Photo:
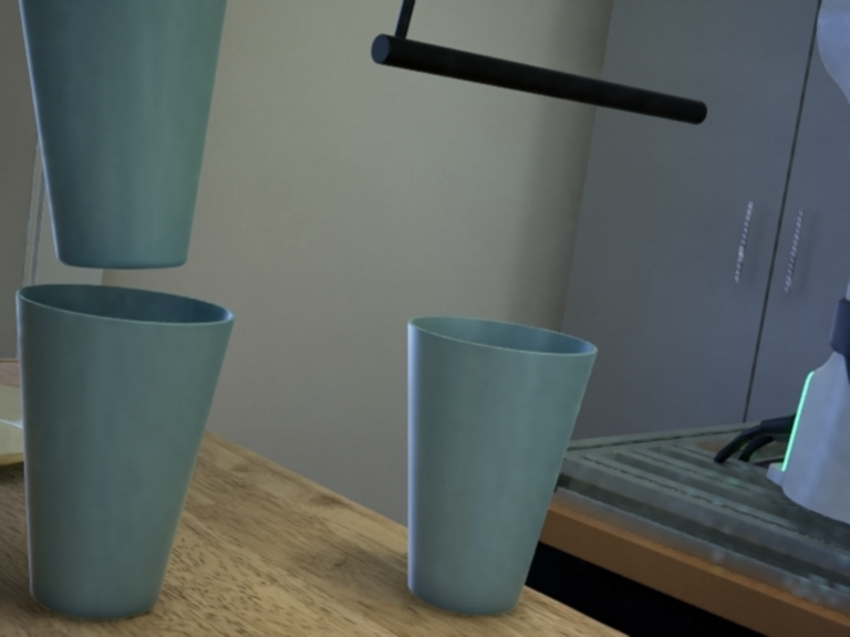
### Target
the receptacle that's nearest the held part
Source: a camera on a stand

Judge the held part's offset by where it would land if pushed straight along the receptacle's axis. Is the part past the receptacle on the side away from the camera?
Yes

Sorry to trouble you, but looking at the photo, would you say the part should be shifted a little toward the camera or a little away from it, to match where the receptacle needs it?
toward

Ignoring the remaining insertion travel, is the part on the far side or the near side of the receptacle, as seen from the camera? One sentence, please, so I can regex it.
It is on the far side.

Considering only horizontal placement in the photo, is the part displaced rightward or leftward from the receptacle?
It's displaced leftward.

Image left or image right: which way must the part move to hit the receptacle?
Image right

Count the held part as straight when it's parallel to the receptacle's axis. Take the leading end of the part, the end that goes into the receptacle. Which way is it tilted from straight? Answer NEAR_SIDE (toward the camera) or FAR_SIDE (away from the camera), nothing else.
NEAR_SIDE

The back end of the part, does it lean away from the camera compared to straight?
Yes

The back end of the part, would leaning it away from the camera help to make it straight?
No

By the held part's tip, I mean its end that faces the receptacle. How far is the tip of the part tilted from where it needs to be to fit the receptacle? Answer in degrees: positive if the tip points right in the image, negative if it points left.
+6°

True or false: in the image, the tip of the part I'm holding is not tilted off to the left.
True
